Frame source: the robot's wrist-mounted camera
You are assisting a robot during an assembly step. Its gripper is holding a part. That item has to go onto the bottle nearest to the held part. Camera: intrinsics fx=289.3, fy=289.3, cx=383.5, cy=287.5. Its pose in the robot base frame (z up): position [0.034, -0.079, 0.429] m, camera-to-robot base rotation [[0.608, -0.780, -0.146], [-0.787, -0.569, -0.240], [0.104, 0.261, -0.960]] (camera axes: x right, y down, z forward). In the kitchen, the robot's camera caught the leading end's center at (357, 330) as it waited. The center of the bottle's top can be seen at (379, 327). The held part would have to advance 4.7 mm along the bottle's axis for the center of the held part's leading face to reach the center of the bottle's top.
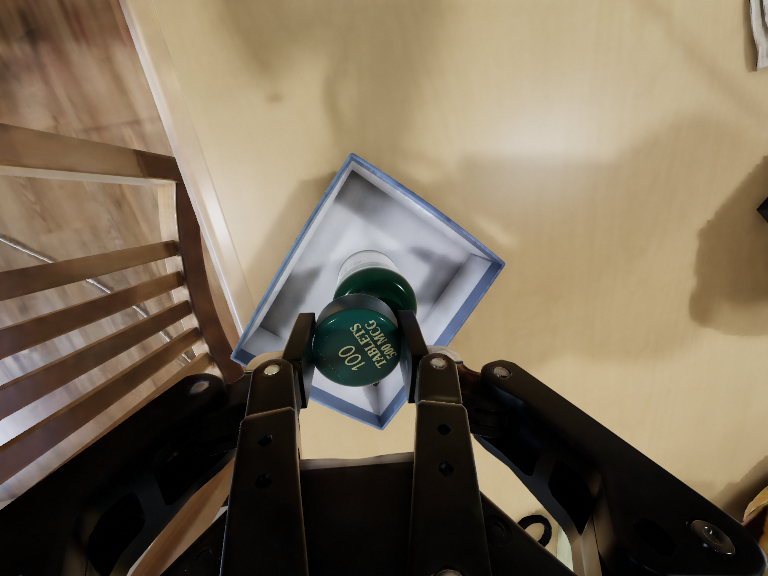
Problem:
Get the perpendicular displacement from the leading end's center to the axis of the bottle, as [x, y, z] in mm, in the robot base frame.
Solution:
[6.3, -9.1, 0.0]
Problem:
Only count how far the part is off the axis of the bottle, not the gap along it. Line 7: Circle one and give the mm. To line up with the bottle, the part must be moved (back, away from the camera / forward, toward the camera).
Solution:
Back, away from the camera, 1.7 mm
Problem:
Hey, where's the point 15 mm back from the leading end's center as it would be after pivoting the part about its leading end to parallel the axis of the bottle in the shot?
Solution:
(357, 344)
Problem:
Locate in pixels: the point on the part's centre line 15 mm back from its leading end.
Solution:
(356, 348)
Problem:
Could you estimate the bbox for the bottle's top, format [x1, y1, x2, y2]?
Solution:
[347, 297, 409, 355]
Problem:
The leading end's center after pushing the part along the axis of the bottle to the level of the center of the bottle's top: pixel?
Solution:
(356, 326)
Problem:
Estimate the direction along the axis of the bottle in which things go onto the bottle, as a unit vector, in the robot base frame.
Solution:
[0.00, 0.00, -1.00]
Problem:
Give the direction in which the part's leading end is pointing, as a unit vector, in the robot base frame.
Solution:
[0.10, 0.05, -0.99]
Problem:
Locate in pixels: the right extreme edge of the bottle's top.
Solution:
(409, 322)
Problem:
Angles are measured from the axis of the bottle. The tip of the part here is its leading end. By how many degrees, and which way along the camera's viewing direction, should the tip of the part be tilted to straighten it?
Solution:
6° away from the camera
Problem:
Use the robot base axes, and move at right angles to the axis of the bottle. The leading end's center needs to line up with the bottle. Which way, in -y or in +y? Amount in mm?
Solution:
-y, 9.1 mm
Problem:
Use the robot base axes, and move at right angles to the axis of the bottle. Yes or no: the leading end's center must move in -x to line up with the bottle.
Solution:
no
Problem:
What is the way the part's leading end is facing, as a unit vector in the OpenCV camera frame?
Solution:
[-0.08, -0.37, 0.92]
